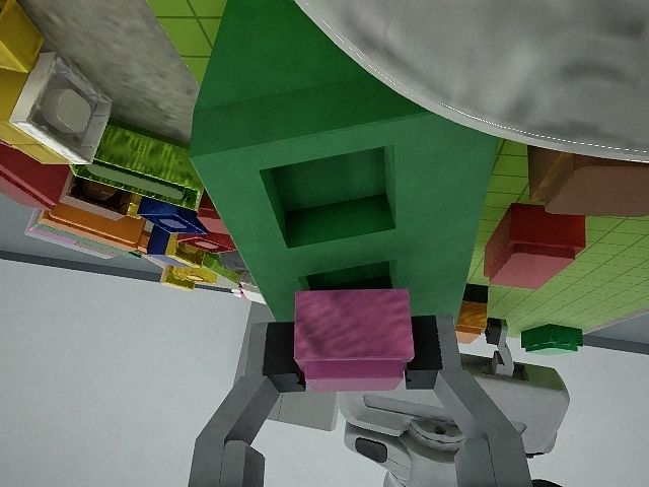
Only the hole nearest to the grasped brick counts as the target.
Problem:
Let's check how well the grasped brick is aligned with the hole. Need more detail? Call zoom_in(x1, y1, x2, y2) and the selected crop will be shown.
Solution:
zoom_in(180, 160, 490, 470)
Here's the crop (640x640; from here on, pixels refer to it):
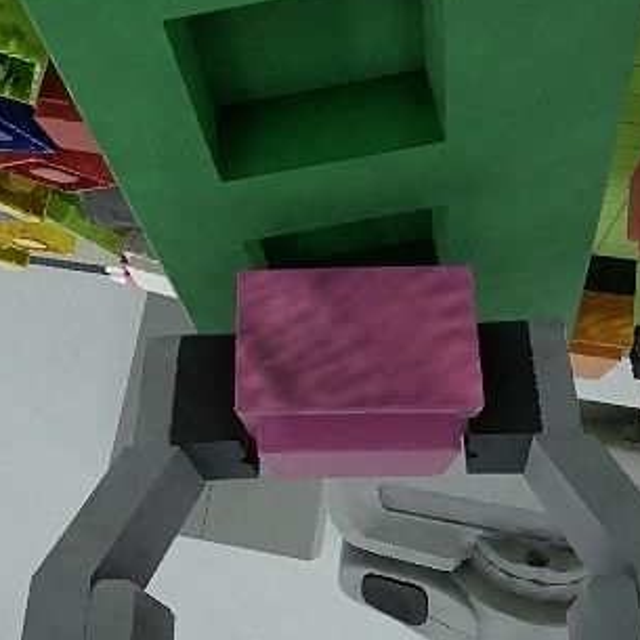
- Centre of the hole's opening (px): [354, 274]
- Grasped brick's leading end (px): [352, 301]
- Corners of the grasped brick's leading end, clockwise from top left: [237, 269], [471, 264], [446, 328], [256, 332]
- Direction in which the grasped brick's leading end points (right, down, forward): [-0.01, -0.90, 0.43]
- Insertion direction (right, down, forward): [-0.12, -0.80, 0.59]
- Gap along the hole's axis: 12 mm
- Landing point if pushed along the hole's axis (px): [341, 236]

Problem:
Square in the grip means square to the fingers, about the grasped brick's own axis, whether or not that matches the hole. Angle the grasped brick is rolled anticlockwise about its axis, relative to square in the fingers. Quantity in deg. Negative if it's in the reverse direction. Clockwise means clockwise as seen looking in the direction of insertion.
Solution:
-4.9

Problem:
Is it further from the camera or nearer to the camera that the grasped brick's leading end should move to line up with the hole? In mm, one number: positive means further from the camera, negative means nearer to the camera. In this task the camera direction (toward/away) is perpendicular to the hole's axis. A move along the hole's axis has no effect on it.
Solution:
12

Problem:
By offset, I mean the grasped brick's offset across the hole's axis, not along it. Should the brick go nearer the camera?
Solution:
No

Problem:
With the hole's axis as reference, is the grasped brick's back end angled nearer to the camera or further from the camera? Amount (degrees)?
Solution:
Further, 10.5 degrees

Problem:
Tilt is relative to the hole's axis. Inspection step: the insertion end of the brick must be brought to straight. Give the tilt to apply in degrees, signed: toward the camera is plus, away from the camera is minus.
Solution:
-10.5°

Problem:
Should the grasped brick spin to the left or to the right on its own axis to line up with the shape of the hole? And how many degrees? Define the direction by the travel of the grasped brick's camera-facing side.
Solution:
Left, 5.0 degrees

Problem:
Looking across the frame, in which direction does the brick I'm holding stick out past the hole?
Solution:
To the left.

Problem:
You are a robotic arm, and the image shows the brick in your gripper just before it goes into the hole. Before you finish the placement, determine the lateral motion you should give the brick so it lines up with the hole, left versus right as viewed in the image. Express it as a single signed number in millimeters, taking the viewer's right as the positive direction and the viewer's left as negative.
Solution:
+1 mm

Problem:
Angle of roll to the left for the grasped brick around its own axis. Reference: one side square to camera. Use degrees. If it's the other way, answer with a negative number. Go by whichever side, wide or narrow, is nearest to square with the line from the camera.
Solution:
-1.2
